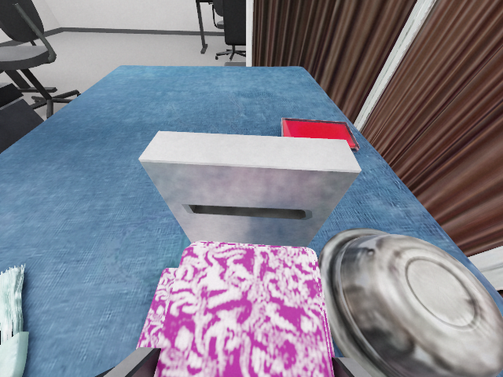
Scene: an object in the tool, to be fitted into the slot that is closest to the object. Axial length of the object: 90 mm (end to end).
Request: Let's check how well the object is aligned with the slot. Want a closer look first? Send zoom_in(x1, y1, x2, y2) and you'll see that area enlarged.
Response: zoom_in(120, 117, 380, 377)
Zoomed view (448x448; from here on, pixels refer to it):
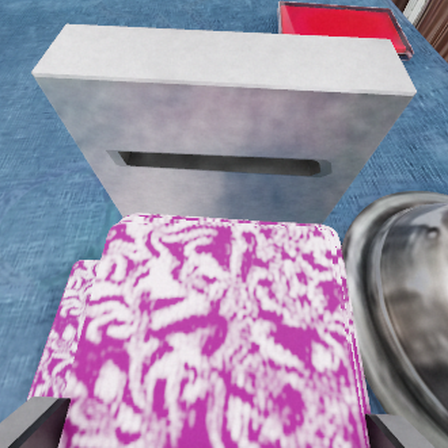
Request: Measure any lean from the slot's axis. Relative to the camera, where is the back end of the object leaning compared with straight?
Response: Away from the camera
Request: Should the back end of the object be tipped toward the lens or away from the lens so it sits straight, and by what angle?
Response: Toward the lens, 2°
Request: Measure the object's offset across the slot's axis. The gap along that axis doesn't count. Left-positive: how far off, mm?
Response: -3.4 mm
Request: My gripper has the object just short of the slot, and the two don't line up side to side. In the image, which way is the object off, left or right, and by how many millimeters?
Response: Right, 3.4 mm
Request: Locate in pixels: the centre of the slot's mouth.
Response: (220, 163)
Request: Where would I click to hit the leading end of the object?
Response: (228, 220)
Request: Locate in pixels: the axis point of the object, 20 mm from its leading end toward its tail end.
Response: (224, 303)
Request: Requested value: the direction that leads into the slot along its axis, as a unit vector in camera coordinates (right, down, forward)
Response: [0.05, -0.77, 0.64]
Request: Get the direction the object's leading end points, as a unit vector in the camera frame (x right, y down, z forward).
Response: [0.05, -0.79, 0.61]
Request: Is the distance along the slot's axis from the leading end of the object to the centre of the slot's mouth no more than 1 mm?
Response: No
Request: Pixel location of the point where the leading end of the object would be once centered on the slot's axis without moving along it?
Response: (216, 219)
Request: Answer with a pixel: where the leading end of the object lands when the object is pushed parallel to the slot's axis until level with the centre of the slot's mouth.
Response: (231, 163)
